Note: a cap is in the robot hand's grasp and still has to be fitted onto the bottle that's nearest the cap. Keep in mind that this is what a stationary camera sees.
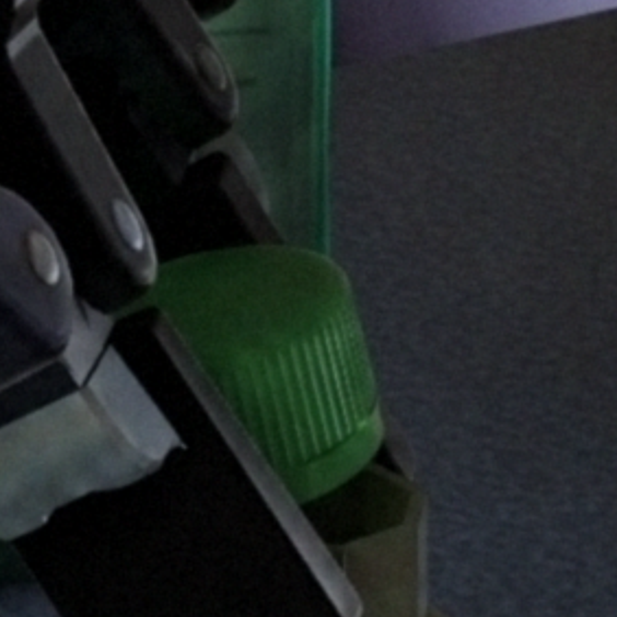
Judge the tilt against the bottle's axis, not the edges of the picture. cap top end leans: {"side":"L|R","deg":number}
{"side":"L","deg":12}
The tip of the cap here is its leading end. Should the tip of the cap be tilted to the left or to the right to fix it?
The tip should be tilted to the left.
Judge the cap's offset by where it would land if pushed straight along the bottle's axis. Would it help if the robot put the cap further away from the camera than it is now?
No
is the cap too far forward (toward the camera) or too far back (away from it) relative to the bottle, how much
too far back, 1.9 mm
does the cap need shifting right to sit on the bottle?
yes
